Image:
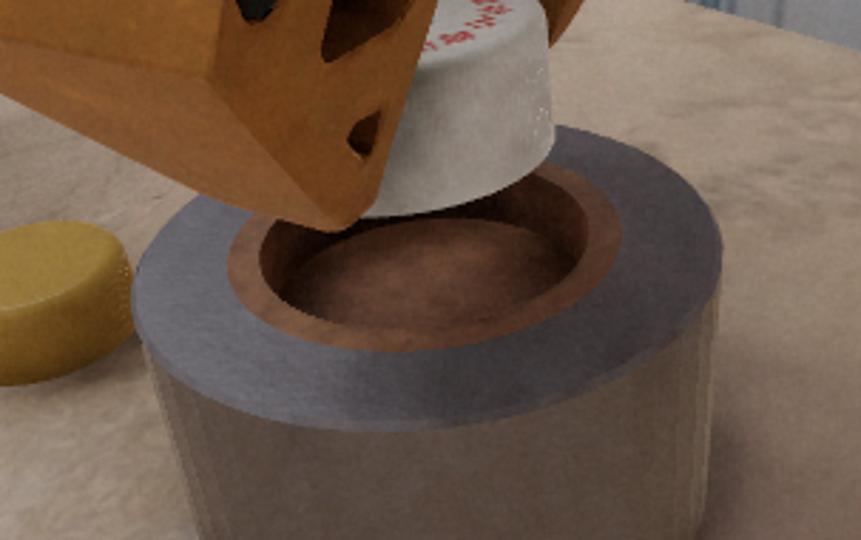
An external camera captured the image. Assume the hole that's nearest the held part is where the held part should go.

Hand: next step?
It's lined up and straight, so push it straight in.
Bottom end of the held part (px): (401, 145)
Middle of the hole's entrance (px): (423, 234)
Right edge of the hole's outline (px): (586, 215)
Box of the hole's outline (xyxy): [259, 161, 588, 329]
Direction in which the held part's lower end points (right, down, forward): [0.11, 0.85, 0.51]
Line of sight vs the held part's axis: 67 degrees
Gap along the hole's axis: 9.7 mm
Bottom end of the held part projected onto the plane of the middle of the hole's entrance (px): (411, 229)
